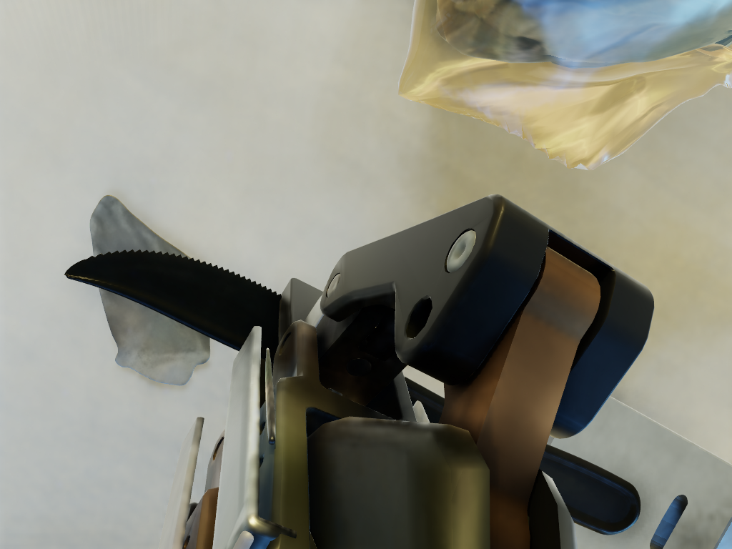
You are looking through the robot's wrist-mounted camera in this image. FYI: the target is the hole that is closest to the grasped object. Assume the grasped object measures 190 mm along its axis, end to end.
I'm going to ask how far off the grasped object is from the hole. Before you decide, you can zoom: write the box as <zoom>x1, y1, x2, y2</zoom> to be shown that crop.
<zoom>512, 329, 732, 549</zoom>
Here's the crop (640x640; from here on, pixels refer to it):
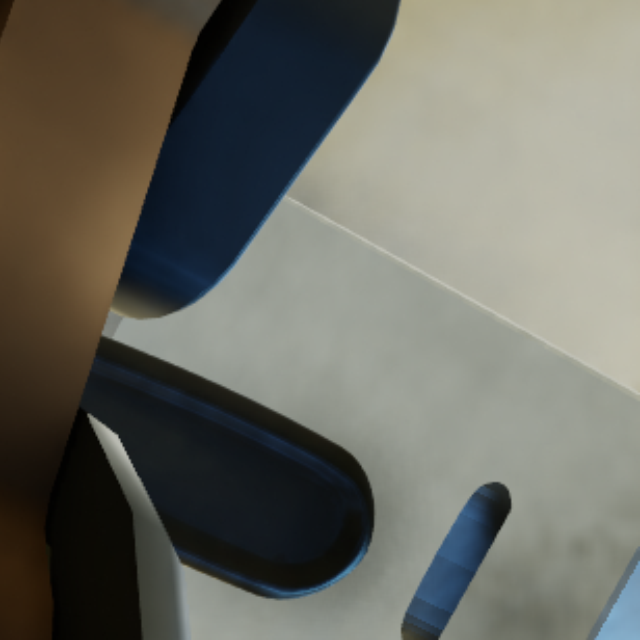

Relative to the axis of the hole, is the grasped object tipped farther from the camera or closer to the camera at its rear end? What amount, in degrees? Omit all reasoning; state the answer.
1 deg farther

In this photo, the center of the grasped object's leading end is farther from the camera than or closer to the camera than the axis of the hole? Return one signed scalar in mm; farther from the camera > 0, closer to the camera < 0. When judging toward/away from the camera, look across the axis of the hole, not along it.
5

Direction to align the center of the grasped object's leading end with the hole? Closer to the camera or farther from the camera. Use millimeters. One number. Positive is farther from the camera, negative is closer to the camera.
-5

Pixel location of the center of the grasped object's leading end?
x=359, y=548

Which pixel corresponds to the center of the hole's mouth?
x=453, y=567

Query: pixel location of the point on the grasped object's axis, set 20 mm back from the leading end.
x=226, y=483

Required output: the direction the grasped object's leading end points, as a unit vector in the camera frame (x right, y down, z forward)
[0.85, 0.46, 0.25]

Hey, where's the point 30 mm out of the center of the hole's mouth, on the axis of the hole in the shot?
x=254, y=471

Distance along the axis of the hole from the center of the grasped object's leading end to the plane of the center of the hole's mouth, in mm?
8 mm

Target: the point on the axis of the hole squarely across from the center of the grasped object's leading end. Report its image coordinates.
x=399, y=541

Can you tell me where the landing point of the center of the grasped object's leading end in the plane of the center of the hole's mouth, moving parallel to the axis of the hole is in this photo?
x=412, y=574
